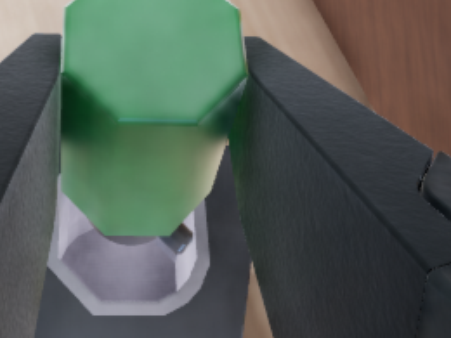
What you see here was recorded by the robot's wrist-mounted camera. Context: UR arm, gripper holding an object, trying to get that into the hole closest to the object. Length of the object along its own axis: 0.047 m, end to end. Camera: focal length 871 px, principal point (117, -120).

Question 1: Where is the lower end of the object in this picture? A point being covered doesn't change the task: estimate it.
(129, 202)
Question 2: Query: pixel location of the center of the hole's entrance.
(127, 228)
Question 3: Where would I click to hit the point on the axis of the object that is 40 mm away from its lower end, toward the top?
(149, 67)
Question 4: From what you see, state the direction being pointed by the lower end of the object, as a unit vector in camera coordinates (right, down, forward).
[-0.05, 0.66, 0.75]
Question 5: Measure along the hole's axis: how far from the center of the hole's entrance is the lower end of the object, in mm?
6.6 mm
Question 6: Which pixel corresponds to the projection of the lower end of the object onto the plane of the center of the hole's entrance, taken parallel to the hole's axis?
(126, 219)
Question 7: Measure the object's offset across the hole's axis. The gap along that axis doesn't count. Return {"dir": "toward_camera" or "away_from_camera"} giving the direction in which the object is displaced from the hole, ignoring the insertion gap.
{"dir": "away_from_camera"}
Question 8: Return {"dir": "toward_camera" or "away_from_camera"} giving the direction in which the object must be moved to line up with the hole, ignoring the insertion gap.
{"dir": "toward_camera"}
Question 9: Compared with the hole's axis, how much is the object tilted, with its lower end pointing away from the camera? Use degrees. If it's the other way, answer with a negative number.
+1
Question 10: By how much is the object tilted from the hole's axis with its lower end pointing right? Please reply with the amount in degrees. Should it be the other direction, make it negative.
0
